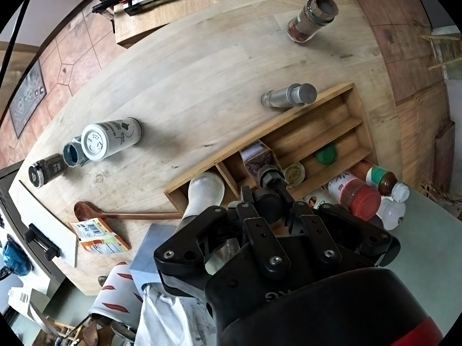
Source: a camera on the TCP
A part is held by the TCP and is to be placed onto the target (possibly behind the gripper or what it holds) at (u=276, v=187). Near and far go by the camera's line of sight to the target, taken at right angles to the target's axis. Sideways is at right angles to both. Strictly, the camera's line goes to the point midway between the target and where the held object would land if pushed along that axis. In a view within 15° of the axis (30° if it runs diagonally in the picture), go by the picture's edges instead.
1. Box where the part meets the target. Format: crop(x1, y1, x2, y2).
crop(210, 130, 310, 230)
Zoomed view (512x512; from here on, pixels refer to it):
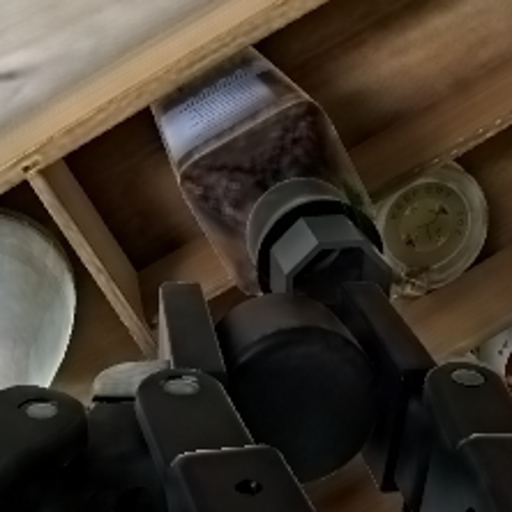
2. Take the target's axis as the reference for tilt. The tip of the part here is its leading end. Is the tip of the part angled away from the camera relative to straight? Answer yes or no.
yes
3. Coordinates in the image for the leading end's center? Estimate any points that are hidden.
[276, 366]
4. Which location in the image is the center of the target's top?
[338, 292]
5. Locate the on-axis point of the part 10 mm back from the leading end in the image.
[288, 390]
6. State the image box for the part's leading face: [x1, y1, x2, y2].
[200, 292, 351, 436]
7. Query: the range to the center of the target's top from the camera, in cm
17.9 cm
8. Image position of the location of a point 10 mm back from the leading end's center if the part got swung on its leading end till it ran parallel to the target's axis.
[288, 395]
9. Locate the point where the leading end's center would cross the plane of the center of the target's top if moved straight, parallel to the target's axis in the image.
[259, 324]
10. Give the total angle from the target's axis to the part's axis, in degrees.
5
